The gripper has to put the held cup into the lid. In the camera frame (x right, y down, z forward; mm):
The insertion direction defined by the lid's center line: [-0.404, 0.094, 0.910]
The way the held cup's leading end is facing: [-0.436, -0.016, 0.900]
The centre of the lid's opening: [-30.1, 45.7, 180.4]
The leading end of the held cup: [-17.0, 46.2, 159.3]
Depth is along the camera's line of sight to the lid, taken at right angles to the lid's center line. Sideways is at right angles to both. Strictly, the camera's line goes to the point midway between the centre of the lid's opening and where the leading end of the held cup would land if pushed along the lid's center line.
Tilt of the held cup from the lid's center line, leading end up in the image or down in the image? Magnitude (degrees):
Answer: up, 4°
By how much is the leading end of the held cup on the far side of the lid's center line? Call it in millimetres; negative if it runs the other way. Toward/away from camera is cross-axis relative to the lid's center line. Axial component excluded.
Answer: 4
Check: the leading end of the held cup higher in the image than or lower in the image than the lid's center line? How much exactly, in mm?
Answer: lower, 1 mm
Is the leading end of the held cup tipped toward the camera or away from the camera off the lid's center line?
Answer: toward
